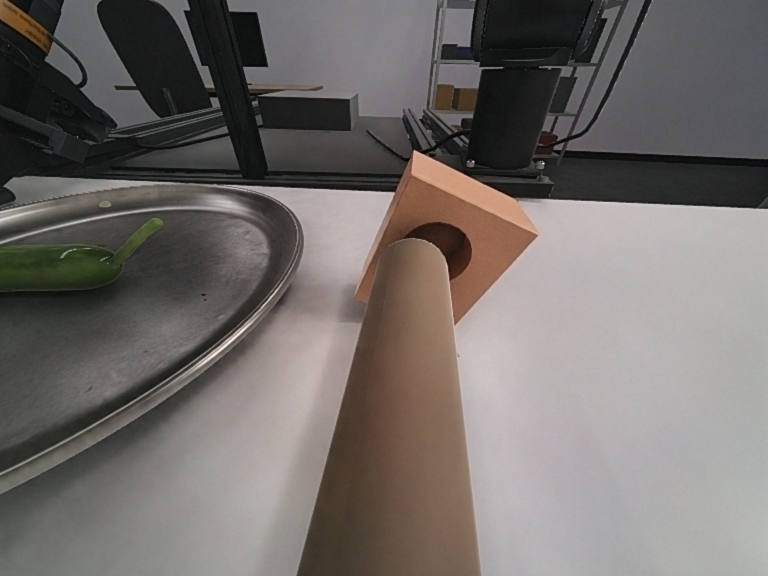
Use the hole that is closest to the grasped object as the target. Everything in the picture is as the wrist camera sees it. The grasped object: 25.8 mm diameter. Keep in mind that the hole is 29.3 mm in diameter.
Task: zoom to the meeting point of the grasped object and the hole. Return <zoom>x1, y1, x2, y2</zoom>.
<zoom>250, 150, 670, 570</zoom>
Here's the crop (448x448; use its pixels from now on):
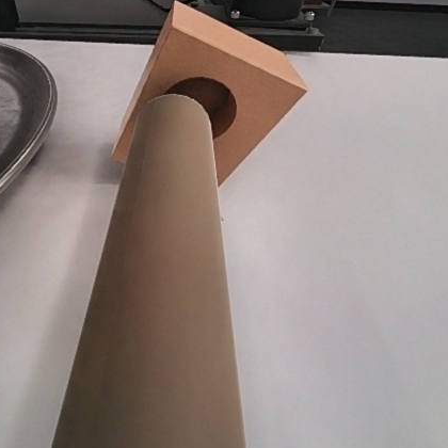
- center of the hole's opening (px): (196, 112)
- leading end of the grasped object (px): (172, 123)
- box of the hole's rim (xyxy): [157, 76, 237, 142]
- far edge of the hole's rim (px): (195, 143)
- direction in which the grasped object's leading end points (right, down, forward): [0.13, -0.63, 0.77]
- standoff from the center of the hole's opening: 9.0 mm
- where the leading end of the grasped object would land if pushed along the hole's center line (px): (173, 110)
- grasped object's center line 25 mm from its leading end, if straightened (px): (170, 173)

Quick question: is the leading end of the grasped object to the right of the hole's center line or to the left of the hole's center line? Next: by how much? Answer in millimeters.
8.6 mm left

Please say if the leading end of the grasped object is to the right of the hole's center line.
no

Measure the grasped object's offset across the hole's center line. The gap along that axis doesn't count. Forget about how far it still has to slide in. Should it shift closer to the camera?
No

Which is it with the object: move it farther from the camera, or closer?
Move it farther from the camera, 1.4 mm.

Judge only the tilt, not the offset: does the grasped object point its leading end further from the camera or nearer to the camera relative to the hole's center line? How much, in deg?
1° further
